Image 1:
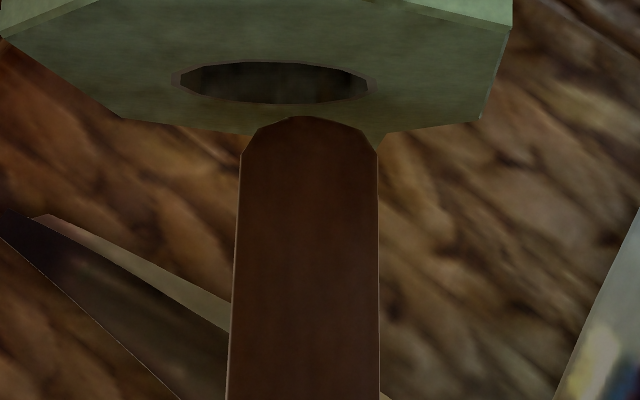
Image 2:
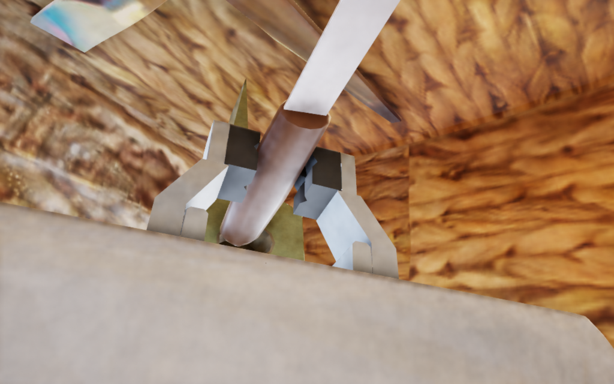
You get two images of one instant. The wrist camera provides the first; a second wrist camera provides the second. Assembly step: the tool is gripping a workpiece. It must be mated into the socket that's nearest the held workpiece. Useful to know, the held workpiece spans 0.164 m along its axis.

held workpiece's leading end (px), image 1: (309, 124)
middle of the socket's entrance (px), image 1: (271, 84)
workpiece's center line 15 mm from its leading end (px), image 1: (305, 249)
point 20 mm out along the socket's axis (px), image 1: (261, 249)
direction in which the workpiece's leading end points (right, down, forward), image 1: [0.03, -1.00, 0.09]
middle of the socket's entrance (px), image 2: (246, 241)
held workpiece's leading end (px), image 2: (238, 234)
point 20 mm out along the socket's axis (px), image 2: (258, 225)
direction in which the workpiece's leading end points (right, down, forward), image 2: [-0.33, 0.46, 0.82]
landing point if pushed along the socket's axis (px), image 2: (235, 238)
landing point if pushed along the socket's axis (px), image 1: (310, 87)

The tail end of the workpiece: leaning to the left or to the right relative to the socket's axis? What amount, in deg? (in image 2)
left, 1 deg

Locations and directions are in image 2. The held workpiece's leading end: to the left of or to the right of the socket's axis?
left

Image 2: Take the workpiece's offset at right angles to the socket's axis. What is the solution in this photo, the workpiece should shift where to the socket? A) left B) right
B

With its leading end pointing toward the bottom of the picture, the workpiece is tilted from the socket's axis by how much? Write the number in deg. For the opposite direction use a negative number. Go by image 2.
4

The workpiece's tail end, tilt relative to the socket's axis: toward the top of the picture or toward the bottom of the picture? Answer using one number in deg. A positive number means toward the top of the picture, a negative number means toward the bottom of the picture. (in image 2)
4

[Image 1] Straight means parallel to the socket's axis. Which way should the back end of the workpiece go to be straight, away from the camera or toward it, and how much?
Toward the camera, 4 degrees.

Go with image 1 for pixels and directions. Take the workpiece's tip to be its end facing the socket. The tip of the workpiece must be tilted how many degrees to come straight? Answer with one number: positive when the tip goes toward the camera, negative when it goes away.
-4°

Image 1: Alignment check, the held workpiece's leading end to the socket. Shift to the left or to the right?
left

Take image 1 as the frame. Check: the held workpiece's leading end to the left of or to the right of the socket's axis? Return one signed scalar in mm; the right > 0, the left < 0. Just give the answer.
5
